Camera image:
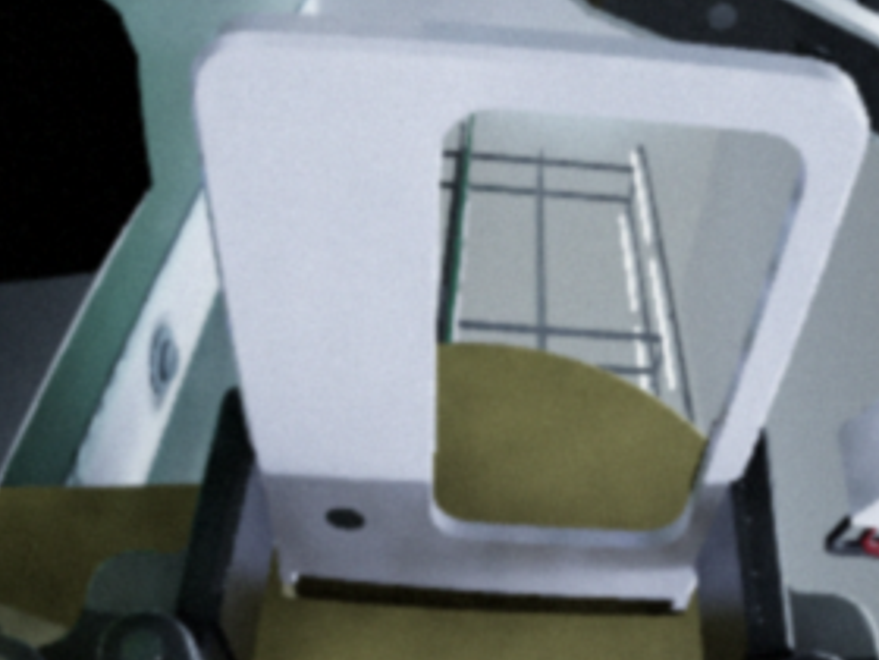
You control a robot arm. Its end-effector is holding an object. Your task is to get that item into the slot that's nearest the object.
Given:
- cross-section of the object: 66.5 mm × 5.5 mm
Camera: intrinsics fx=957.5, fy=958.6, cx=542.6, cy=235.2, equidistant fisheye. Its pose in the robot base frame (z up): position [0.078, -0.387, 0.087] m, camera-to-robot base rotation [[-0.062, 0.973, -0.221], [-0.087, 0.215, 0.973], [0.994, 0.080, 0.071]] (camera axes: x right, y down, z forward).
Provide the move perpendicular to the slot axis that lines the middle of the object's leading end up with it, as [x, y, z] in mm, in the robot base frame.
[-0.2, 0.1, 0.1]

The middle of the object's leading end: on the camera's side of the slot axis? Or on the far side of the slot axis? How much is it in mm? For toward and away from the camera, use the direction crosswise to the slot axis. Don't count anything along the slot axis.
0.2 mm to the camera's side

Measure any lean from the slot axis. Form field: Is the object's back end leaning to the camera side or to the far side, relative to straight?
The back end leans 6° to the far side.

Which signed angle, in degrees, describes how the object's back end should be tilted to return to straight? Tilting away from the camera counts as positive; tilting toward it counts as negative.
-6°

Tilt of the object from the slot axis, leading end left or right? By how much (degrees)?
1° right

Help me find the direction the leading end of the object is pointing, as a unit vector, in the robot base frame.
[0.61, 0.79, 0.01]

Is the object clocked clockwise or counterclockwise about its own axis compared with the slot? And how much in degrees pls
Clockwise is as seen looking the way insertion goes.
1° clockwise

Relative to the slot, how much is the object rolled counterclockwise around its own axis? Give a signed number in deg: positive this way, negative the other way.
-1

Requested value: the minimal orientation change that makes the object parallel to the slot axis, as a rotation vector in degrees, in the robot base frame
[-1, 0, 6]
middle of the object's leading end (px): [484, 588]
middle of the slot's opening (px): [484, 593]
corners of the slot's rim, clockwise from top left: [286, 561], [681, 581], [684, 615], [281, 596]
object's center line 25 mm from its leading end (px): [492, 504]
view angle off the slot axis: 22°
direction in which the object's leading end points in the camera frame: [-0.09, 0.77, 0.64]
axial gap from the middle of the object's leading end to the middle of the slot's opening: 3.1 mm
